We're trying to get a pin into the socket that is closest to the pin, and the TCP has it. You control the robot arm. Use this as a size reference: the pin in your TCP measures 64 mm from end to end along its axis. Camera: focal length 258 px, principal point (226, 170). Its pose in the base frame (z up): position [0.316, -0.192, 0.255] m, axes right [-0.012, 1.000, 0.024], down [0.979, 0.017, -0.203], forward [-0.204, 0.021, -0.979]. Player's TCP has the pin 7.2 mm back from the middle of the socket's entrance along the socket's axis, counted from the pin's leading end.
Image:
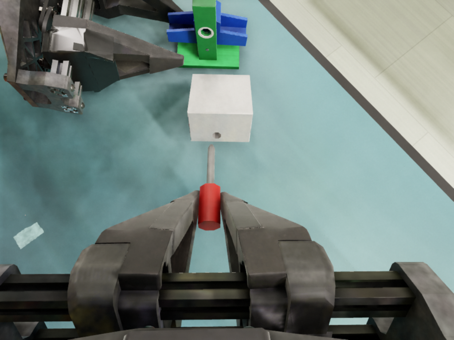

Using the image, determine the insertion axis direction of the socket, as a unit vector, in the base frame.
[-0.91, 0.00, -0.42]
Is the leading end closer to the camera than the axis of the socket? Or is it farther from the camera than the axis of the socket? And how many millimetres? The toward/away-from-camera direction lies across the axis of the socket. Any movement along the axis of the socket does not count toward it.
farther, 3 mm
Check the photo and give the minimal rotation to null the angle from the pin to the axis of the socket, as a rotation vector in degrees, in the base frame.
[0, 0, -1]
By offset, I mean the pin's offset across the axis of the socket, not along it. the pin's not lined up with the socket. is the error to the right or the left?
to the left
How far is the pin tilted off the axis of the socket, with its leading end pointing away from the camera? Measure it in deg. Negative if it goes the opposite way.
+1
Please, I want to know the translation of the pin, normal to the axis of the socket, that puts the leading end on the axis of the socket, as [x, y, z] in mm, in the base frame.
[-1.1, 3.7, 2.5]
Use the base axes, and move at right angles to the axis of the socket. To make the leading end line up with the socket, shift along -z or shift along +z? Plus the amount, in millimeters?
+z, 2 mm
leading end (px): (211, 145)
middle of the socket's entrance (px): (216, 135)
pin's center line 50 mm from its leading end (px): (209, 205)
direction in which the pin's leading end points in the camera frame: [-0.02, -0.80, 0.60]
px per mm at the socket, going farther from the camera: 0.9
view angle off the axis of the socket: 46°
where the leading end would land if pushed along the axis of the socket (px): (211, 137)
